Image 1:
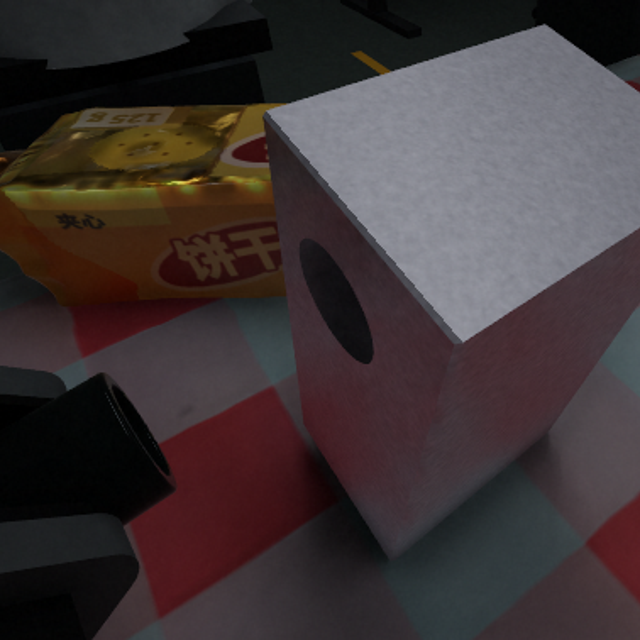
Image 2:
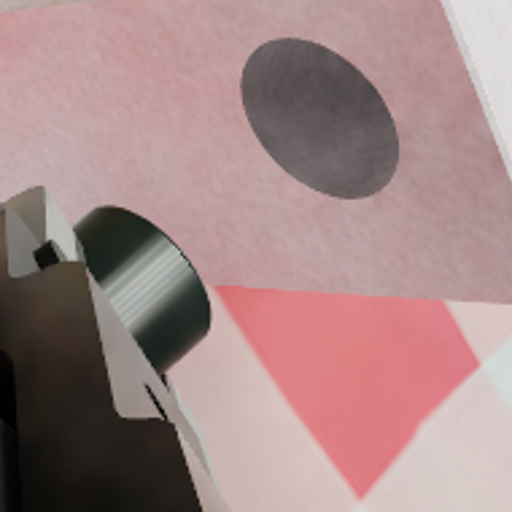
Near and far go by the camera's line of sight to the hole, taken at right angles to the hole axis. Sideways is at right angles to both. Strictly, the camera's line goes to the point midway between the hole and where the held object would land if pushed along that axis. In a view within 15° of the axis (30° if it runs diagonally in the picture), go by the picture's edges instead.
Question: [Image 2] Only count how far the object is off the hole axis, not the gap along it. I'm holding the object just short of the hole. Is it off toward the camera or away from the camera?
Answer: It's off away from the camera.
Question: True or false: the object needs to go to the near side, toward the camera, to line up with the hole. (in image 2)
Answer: True
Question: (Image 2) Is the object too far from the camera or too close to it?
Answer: Too far from the camera, by 3 mm.
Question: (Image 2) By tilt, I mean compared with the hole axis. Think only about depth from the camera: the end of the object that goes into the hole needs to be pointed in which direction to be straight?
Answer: Away from the camera
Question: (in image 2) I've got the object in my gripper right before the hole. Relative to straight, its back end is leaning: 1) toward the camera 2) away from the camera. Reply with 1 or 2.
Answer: 2
